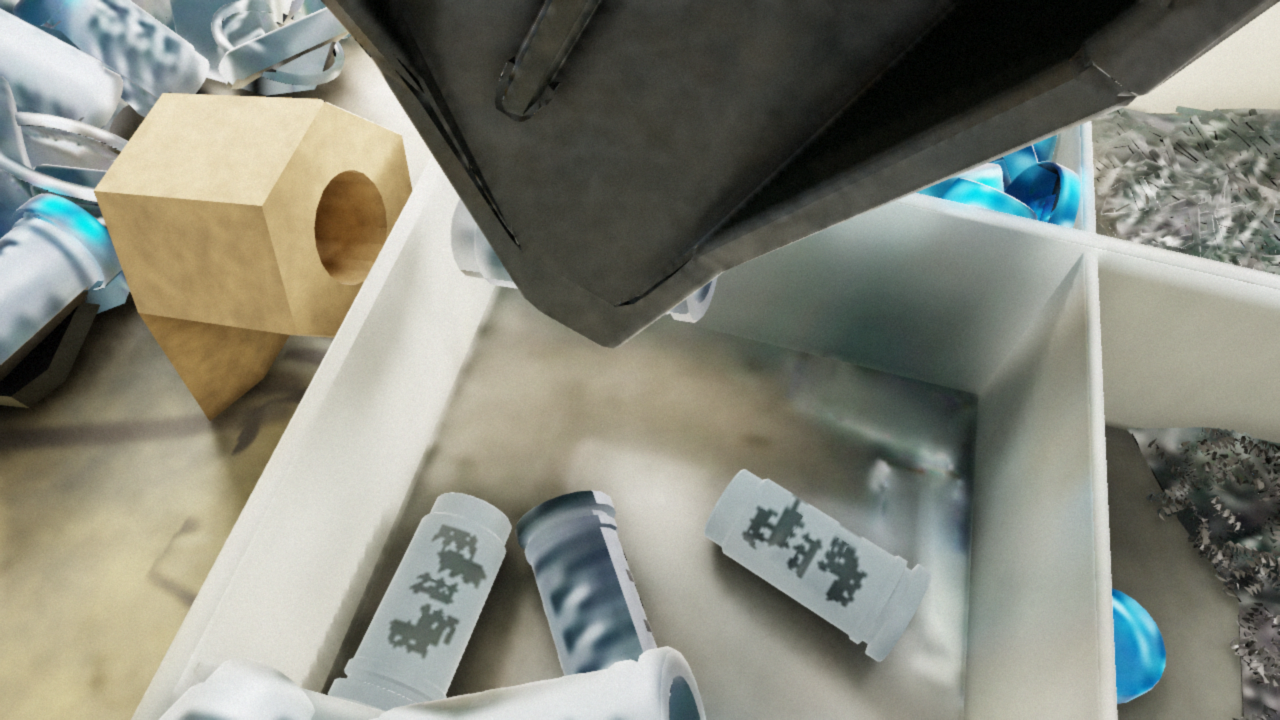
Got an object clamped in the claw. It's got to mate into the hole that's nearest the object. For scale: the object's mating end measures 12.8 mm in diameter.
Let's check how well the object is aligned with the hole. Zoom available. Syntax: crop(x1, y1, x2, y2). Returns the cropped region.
crop(180, 0, 550, 370)
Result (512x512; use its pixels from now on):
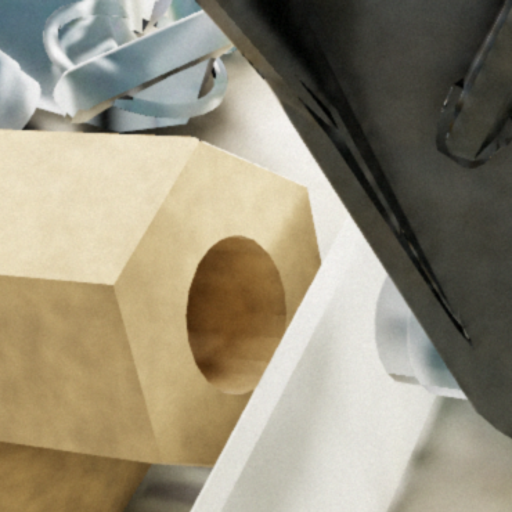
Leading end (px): (406, 318)
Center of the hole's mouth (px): (239, 316)
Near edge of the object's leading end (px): (372, 315)
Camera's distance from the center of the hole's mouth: 13.0 cm
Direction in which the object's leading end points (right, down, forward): [-0.94, -0.16, 0.32]
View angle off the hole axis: 52°
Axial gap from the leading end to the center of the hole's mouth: 20 mm
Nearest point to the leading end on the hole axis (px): (419, 333)
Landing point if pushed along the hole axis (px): (223, 301)

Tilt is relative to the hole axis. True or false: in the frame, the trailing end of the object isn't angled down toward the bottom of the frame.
False

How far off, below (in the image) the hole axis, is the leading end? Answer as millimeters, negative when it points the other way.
-1

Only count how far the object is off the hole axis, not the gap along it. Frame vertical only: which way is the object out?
Toward the top

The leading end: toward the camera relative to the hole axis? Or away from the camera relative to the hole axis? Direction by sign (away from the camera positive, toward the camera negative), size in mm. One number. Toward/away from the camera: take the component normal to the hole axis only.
-2

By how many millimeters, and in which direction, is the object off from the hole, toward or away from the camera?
2 mm toward the camera
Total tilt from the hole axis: 2°
